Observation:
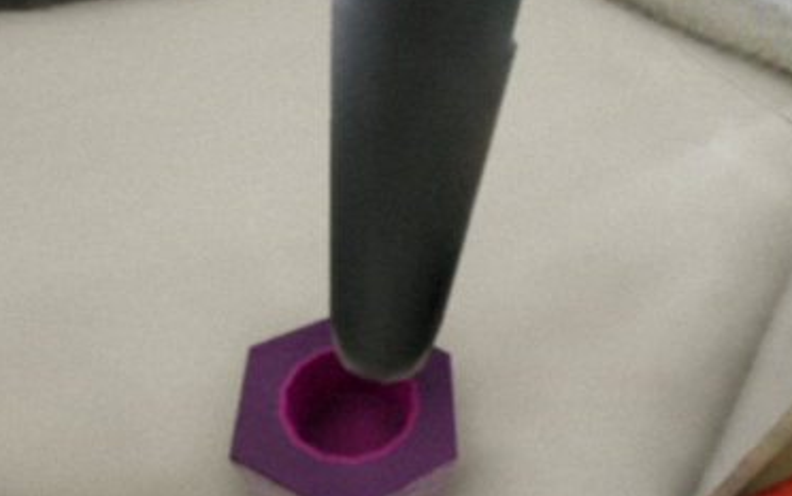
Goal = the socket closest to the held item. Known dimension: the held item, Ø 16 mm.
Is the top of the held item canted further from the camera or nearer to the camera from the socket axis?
further

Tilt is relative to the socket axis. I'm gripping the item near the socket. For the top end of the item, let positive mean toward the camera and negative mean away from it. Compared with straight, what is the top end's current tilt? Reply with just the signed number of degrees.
-6

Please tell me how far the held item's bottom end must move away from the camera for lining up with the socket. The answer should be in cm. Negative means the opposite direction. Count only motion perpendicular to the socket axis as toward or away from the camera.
-0.18

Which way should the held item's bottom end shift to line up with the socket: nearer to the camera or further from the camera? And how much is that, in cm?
nearer, 0.18 cm

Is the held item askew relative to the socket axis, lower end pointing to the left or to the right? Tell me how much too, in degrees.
left, 5 degrees

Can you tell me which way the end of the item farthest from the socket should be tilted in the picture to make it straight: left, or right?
Left

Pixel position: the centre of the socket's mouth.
(350, 399)

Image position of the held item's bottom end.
(381, 349)

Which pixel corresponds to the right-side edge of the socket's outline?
(413, 396)

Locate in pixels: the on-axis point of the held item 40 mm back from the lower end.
(421, 52)

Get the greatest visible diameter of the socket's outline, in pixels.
128 px

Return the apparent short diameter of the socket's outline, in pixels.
107 px

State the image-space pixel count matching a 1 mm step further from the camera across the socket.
5.1

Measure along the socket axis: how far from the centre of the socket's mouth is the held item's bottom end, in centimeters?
1.20 cm

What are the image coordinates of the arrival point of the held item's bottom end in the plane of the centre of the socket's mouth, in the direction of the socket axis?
(381, 389)

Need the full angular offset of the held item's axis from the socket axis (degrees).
7 degrees
